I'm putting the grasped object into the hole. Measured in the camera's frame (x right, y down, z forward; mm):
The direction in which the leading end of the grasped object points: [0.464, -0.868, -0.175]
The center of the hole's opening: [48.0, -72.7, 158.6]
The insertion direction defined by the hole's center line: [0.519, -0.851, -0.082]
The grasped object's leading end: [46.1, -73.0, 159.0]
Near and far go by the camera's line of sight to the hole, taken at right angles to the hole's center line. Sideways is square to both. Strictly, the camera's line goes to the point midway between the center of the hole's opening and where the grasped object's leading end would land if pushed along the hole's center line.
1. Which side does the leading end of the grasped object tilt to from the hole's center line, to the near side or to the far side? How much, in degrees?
5 deg to the near side

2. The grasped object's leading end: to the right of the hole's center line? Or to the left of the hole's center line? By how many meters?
0.002 m left

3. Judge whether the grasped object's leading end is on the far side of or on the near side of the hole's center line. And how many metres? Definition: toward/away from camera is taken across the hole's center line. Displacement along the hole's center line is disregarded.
0.000 m

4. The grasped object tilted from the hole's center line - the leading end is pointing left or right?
Left
